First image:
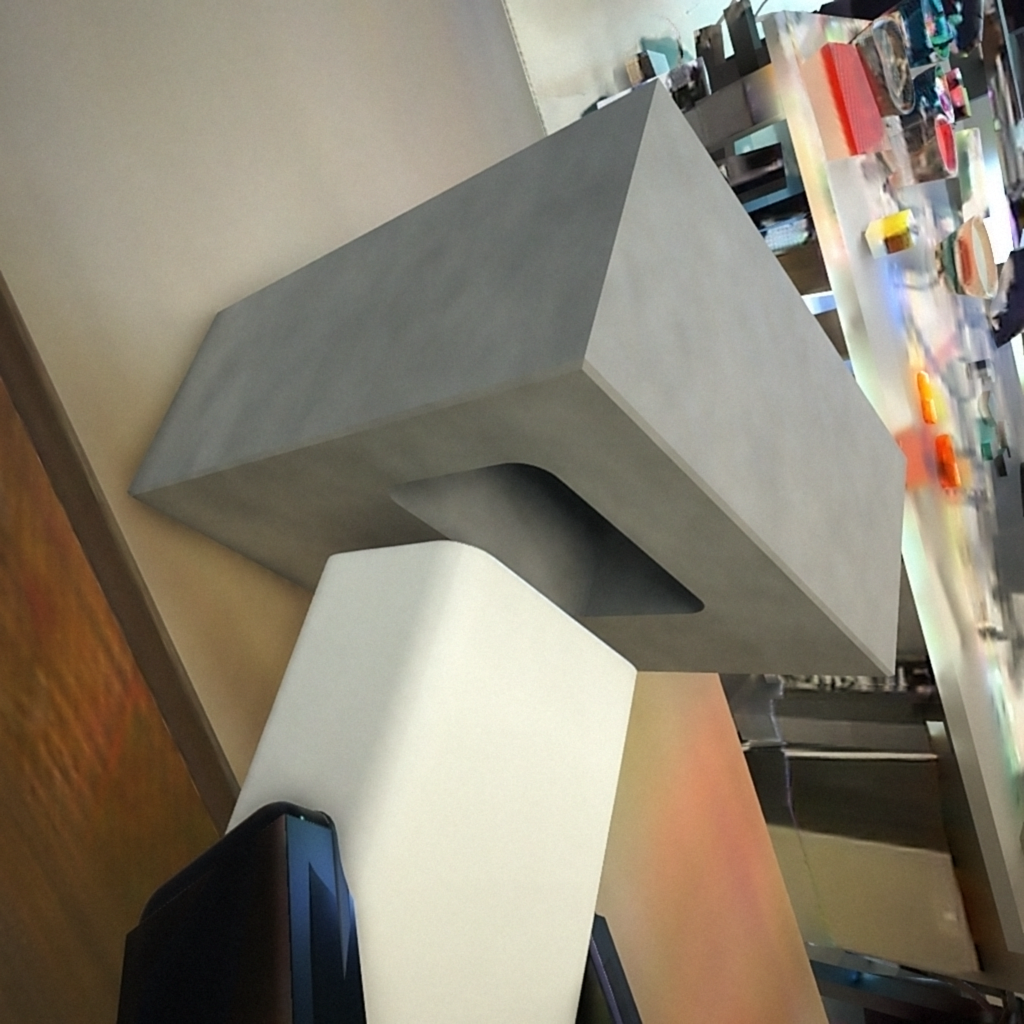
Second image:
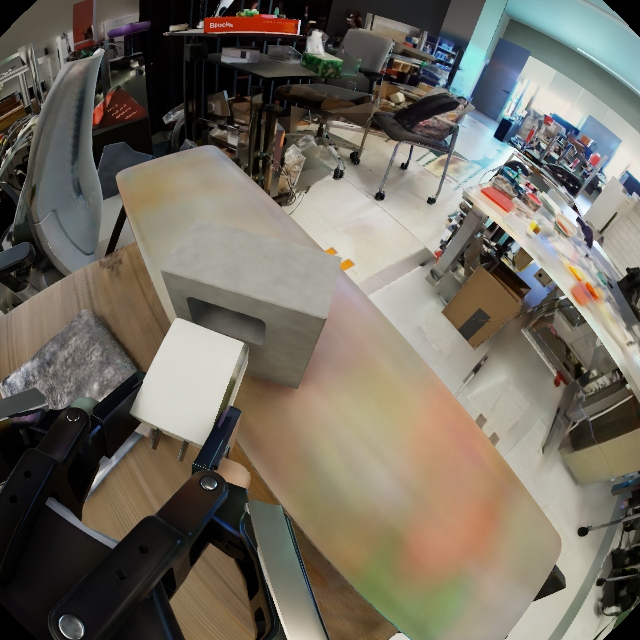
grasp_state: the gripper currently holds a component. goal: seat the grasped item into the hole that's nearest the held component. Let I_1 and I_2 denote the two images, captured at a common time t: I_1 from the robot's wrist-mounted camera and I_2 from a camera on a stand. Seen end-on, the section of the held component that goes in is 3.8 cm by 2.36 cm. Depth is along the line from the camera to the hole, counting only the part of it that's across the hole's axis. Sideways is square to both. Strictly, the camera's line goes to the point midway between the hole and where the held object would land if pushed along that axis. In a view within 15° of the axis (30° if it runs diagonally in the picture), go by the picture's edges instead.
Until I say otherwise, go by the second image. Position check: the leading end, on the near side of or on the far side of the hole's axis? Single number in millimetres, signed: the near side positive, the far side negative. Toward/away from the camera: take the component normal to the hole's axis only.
-4.8
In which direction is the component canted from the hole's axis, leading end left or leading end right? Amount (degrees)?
1° right
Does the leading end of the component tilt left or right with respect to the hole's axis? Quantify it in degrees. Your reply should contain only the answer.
1° right
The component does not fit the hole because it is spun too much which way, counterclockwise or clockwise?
clockwise
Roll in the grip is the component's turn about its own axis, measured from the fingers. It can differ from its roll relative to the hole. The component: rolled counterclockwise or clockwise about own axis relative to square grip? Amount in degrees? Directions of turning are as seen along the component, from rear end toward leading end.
1° clockwise
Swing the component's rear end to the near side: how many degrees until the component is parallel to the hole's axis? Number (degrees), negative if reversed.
-1
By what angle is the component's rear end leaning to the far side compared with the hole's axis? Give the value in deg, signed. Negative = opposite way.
-1
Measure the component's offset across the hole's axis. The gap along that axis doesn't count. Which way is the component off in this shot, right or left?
It's off to the left.
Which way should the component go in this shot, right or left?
It should go right.
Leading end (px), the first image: (492, 614)
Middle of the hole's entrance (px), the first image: (553, 553)
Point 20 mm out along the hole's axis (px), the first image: (514, 707)
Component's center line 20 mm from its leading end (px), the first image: (447, 780)
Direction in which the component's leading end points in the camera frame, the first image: [0.24, -0.87, 0.43]
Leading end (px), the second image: (212, 341)
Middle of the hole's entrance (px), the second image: (225, 322)
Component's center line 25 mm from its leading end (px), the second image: (191, 387)
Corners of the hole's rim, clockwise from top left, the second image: (184, 295), (266, 320), (264, 346), (193, 323)
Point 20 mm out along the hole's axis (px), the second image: (209, 358)
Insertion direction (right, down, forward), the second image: [0.21, -0.80, 0.56]
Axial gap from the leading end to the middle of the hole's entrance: 9.8 mm
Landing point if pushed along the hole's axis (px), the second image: (219, 324)
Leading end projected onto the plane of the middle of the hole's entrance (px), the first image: (512, 542)
